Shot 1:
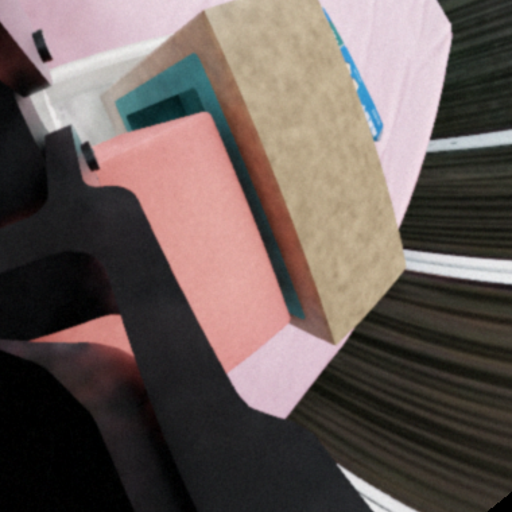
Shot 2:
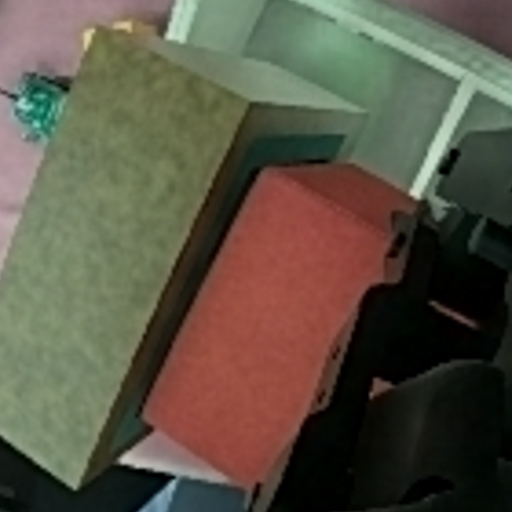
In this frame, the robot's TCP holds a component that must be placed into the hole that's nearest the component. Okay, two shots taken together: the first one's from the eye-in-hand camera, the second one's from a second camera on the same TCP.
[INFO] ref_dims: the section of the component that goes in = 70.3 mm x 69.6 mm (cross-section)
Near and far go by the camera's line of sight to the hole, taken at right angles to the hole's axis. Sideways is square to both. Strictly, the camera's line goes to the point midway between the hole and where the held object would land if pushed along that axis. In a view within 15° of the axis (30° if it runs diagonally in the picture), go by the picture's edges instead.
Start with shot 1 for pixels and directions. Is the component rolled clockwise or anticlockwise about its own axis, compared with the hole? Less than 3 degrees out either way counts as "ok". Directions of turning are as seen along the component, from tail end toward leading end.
ok
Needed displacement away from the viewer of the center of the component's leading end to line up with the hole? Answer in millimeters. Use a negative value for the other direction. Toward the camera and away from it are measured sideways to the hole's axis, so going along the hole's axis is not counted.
+7.8
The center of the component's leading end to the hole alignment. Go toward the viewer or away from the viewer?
away
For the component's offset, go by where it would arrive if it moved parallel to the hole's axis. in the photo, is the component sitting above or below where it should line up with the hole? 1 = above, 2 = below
2
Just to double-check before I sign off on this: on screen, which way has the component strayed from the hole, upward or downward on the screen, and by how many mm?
Downward, 7.9 mm
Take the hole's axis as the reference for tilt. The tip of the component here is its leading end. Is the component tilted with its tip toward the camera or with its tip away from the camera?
It's tilted 4° with its tip away from the camera.
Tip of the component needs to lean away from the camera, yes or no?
No
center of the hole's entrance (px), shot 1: (190, 192)
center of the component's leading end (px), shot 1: (195, 215)
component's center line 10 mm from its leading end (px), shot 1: (171, 229)
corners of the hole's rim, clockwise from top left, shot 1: (125, 115), (195, 86), (282, 295), (187, 250)
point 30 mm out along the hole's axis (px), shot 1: (119, 231)
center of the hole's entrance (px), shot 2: (241, 275)
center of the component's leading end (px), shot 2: (253, 276)
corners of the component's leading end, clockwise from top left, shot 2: (259, 163), (350, 161), (249, 350), (135, 416)
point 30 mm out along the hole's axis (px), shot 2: (333, 329)
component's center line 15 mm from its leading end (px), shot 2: (300, 305)
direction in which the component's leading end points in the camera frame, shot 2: [-0.83, -0.50, 0.25]
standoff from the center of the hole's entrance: 5.5 mm
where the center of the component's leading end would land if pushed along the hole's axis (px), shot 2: (235, 266)
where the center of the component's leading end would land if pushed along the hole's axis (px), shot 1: (208, 207)
